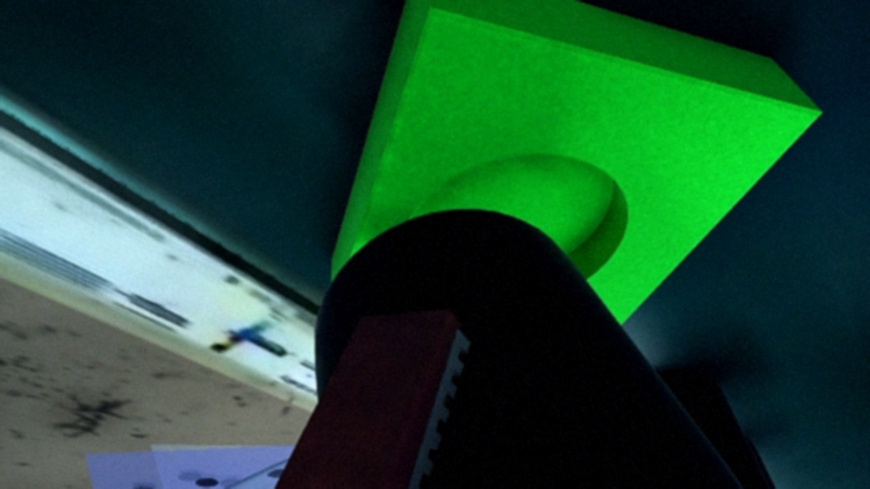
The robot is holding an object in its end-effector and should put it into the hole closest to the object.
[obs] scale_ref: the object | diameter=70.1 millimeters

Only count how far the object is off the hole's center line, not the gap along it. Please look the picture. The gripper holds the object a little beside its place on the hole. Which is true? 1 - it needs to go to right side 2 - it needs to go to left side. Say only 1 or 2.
1
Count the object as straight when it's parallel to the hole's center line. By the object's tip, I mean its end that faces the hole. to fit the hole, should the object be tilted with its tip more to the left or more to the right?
right
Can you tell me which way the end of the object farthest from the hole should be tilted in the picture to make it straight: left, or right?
Left
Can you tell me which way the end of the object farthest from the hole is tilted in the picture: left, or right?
Right
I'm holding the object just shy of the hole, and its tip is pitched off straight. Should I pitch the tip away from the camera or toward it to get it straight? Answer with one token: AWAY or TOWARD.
TOWARD
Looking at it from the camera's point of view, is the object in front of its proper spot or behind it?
front
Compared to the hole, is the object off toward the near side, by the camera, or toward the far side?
Toward the near side, 11.3 mm.
